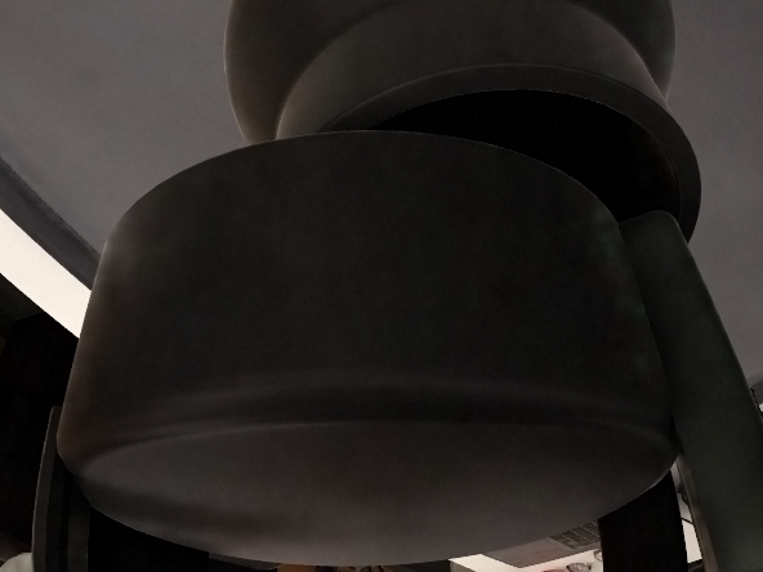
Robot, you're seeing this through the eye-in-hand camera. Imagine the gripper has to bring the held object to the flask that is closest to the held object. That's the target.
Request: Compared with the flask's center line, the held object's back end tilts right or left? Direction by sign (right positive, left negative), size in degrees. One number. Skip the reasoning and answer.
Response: 1
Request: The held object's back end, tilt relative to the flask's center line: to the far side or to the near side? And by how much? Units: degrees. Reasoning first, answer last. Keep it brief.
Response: Leading end at (366, 318)
20 mm back along its center line: (374, 486)
If it were straight, that would be at (368, 481)
The difference has a component of 6.2 px to the far side
At about 3.68 px/mm, that's 6.2 / 3.68 = 1.7 mm
Its back end leans asin(1.7 / 20) = 5° that way, so its leading end points to the near side
Final answer: 5° to the far side
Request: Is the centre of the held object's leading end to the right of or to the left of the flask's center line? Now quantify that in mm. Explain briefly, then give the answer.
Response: Leading end at (366, 318), flask at (489, 255)
Gap along the axis ≈ 5.2 mm
Pushed straight on, it lands at (366, 283)
Its miss has a component of 125.6 px left
Scale that way ≈ 8.59 px/mm
Offset = 125.6 / 8.59 = 14.6 mm
Final answer: 14.6 mm left
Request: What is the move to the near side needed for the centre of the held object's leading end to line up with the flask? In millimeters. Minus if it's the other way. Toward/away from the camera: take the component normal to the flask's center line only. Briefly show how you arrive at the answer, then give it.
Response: Leading end at (366, 318), flask at (489, 255)
Gap along the axis ≈ 5.2 mm
Pushed straight on, it lands at (366, 283)
Its miss has a component of 16.9 px to the far side
Scale that way ≈ 5.36 px/mm
Offset = 16.9 / 5.36 = 3.2 mm
Final answer: 3.2
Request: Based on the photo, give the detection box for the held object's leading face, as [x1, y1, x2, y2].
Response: [101, 126, 627, 416]
